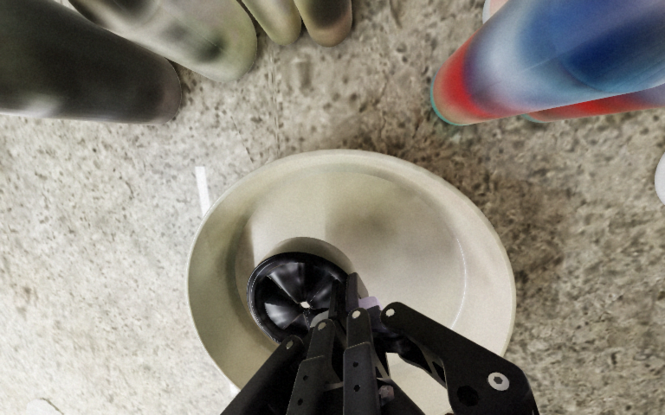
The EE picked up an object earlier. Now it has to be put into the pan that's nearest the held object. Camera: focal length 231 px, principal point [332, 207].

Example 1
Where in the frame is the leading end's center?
[309, 283]
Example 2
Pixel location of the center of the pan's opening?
[338, 317]
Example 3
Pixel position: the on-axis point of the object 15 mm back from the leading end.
[305, 294]
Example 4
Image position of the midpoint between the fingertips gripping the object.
[350, 286]
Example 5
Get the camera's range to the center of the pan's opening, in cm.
22.5 cm
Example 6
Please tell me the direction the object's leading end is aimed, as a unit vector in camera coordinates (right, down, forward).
[0.12, -0.28, 0.95]
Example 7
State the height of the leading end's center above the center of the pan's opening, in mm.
0.4
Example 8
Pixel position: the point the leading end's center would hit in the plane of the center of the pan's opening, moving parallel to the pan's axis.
[309, 283]
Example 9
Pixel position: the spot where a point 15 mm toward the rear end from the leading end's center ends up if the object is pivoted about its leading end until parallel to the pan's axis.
[305, 294]
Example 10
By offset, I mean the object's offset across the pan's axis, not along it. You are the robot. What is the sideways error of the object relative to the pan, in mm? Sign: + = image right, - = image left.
-30.4 mm
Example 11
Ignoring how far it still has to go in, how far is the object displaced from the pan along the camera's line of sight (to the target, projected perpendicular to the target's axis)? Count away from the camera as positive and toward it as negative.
-27.2 mm
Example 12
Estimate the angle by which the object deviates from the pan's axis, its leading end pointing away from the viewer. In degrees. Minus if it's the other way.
-1
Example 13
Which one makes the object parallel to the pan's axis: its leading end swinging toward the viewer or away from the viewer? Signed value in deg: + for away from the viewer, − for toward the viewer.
1
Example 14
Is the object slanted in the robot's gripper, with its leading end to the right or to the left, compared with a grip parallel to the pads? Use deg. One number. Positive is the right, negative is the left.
1
